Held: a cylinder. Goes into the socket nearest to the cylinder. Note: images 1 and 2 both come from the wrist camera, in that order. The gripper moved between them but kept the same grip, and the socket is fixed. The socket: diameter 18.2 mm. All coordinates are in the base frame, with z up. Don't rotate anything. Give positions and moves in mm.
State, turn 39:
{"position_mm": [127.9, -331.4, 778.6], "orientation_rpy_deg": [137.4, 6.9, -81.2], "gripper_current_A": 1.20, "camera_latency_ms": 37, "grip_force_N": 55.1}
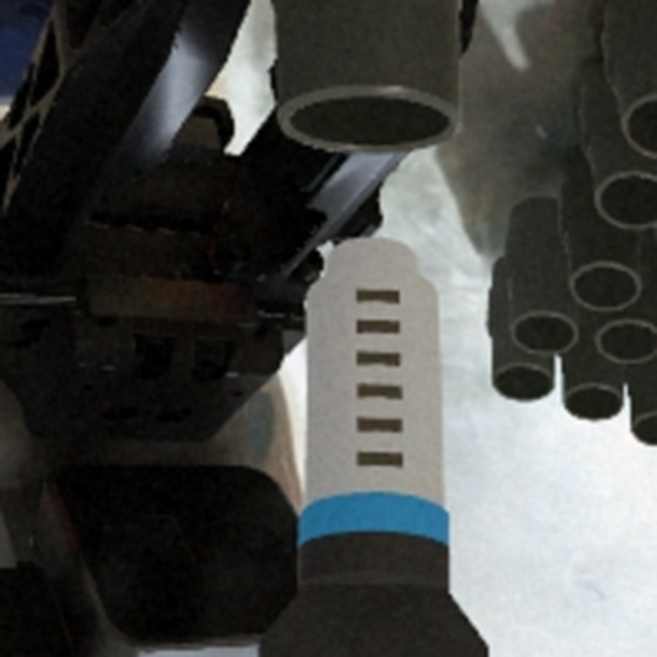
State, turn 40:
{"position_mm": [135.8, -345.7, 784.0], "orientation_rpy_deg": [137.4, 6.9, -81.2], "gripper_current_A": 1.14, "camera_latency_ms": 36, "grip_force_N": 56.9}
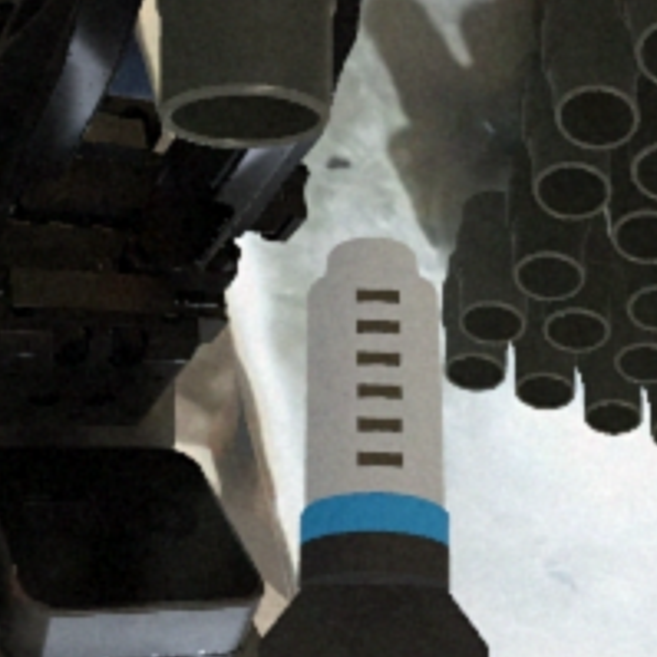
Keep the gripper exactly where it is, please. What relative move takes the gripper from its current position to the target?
[0.0, 0.0, 0.0]
